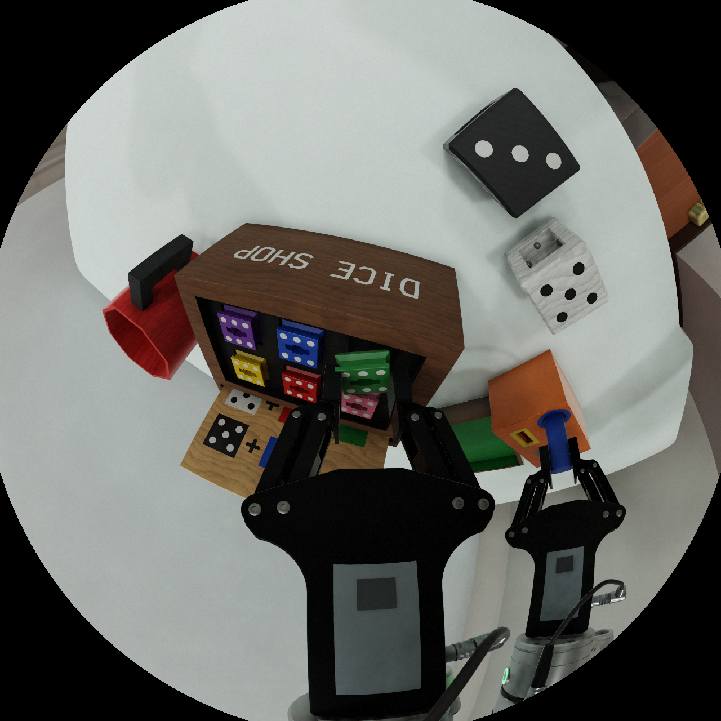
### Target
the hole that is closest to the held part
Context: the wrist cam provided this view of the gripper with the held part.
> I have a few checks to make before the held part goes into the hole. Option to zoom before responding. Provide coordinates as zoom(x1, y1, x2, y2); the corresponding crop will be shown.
zoom(280, 270, 430, 420)
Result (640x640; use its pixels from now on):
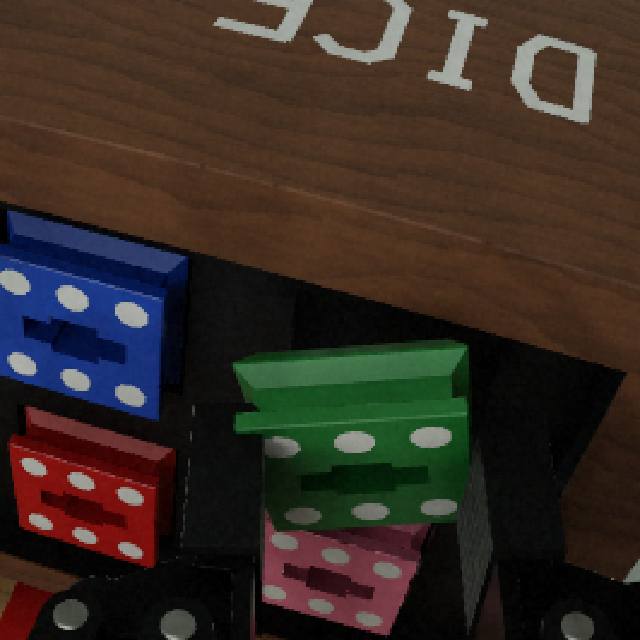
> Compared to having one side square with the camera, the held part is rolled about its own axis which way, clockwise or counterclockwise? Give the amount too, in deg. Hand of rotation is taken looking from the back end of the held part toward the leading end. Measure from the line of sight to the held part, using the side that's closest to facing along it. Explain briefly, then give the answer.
Across its leading end, its midline runs from (261, 406) to (463, 392)
Square to the camera, that would run from (260, 400) to (463, 397)
So it's rolled about 6° counterclockwise
Answer: counterclockwise, 6°
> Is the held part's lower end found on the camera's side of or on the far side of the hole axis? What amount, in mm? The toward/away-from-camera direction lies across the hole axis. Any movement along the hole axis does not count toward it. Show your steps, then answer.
Leading end at (362, 399), hole at (384, 386)
Gap along the axis ≈ 12.9 mm
Pushed straight in, it lands at (383, 325)
Its miss has a component of 58.3 px towards the camera
Scale that way ≈ 5.13 px/mm
Offset = 58.3 / 5.13 = 11.4 mm
Answer: camera's side, 11.4 mm
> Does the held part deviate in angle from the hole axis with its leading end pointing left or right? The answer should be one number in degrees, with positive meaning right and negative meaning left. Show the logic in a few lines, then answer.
Leading end at (362, 399)
10 mm back along its center line: (363, 471)
If it were straight, that would be at (343, 463)
The difference has a component of 21.3 px right
At about 8.69 px/mm, that's 21.3 / 8.69 = 2.5 mm
Its back end leans asin(2.5 / 10) = 14° that way, so its leading end points left
Answer: -14
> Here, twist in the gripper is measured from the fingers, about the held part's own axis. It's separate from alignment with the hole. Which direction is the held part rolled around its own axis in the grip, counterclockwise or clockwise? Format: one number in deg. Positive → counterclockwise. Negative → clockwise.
10
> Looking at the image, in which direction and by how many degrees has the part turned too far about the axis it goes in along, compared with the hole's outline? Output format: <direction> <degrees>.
counterclockwise 15
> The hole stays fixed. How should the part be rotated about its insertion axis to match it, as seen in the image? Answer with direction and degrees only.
clockwise 15 degrees
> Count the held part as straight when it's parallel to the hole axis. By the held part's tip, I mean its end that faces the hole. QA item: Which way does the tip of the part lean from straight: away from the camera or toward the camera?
The tip leans 6° toward the camera.
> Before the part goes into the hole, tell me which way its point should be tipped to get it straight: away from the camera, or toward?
Away
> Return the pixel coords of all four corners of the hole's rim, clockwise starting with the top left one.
(296, 286), (511, 345), (460, 473), (273, 421)
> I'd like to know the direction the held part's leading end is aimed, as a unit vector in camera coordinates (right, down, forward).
[0.00, -0.83, 0.56]
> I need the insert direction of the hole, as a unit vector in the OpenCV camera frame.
[0.22, -0.72, 0.65]
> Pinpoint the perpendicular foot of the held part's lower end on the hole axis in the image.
(364, 459)
